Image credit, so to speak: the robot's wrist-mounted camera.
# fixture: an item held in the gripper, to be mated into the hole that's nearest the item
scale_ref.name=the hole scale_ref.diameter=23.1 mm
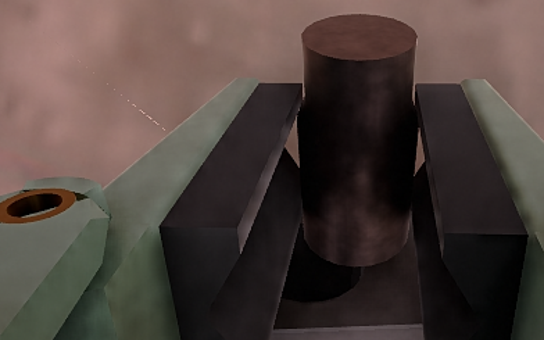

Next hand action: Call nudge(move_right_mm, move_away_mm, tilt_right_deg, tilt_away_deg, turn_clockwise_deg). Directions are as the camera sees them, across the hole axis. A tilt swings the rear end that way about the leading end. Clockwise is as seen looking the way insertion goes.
nudge(-9.0, 0.5, 4, 3, 0)
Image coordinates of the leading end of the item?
(355, 229)
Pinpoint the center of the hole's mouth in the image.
(307, 259)
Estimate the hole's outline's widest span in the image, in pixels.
117 px
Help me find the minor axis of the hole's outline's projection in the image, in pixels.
78 px
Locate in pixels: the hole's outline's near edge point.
(302, 302)
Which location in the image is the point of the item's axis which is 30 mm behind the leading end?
(358, 85)
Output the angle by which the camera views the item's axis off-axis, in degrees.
48°
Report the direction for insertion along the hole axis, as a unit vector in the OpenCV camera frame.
[-0.07, 0.80, 0.59]
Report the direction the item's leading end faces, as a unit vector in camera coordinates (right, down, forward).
[0.00, 0.77, 0.64]
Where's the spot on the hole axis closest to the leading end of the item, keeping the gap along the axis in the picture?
(308, 224)
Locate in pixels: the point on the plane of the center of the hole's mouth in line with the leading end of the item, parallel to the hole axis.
(352, 264)
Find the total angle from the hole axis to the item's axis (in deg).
5°
